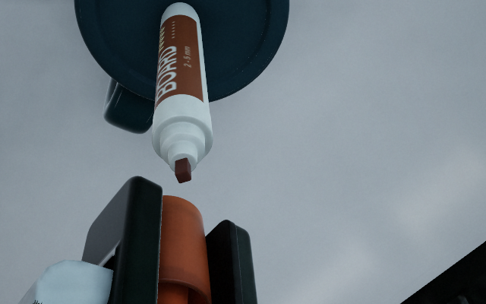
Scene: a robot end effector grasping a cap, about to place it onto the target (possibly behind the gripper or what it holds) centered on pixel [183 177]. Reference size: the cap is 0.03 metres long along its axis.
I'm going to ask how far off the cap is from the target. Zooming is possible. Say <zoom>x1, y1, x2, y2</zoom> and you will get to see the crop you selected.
<zoom>60, 124, 240, 304</zoom>
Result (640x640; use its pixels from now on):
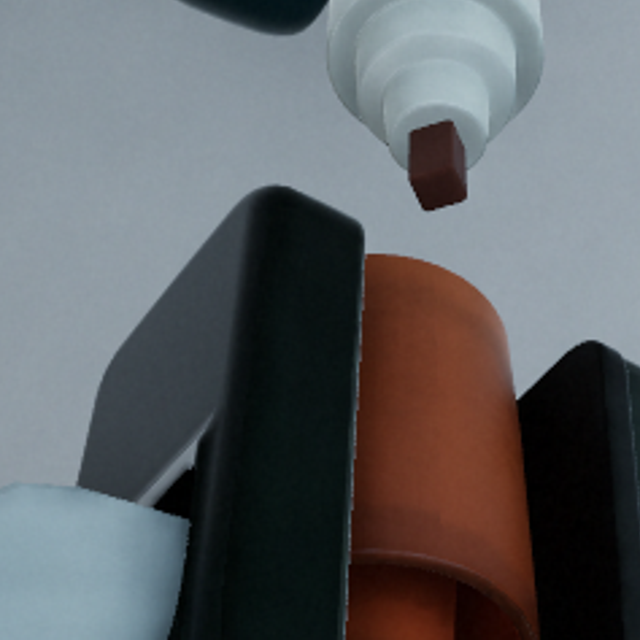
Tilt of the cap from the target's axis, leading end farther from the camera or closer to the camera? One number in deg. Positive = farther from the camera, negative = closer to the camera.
0.6
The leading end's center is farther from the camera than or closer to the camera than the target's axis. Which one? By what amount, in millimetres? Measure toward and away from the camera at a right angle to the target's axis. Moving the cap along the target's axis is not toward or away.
1.8 mm farther
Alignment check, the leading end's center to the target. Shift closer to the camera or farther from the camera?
closer
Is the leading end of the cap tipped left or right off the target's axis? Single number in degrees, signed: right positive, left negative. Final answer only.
0.0
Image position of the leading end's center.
(374, 354)
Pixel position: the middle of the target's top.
(438, 191)
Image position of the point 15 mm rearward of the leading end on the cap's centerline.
(370, 523)
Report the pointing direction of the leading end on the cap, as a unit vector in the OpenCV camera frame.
[-0.11, -0.57, 0.81]
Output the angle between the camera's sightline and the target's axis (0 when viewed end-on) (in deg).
38.5
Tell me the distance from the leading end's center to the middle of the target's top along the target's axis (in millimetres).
15.4
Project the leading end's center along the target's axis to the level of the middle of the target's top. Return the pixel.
(378, 210)
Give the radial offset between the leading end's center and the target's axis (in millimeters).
4.7
